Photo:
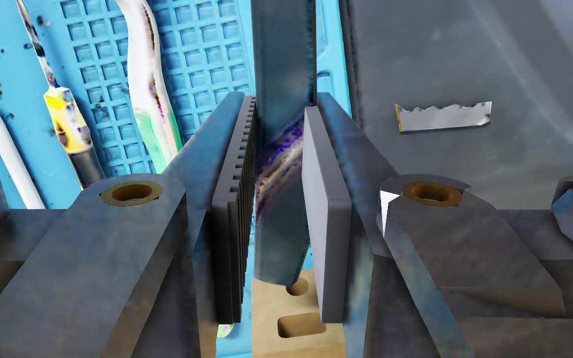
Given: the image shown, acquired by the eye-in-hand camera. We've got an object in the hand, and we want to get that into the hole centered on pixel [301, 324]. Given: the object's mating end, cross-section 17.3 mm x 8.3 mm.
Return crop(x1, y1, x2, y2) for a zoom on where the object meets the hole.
crop(140, 18, 480, 358)
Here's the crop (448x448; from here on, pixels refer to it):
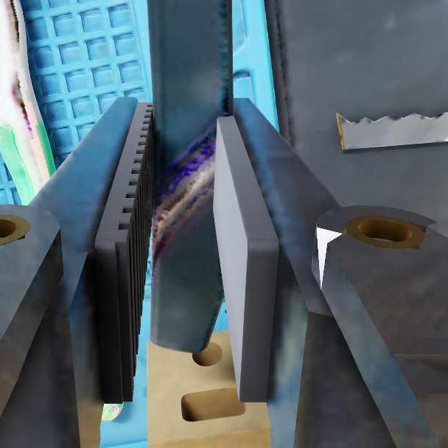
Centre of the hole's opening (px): (213,404)
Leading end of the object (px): (184,344)
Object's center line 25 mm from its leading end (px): (184,269)
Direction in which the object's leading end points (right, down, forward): [-0.01, 0.82, 0.58]
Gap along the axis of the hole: 33.3 mm
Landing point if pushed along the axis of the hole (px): (200,421)
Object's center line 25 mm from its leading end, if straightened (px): (170,271)
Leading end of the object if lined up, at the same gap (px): (199,326)

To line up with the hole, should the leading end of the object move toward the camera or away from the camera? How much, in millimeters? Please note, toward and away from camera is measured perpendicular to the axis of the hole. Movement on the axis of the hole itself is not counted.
4.9 mm away

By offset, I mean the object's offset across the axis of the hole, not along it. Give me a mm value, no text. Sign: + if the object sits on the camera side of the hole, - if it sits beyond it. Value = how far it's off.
4.9

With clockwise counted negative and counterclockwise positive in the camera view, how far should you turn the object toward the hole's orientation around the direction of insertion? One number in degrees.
+5°

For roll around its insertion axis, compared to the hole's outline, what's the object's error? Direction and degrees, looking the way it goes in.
Clockwise 5°

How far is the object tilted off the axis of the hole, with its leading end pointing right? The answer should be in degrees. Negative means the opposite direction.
-8
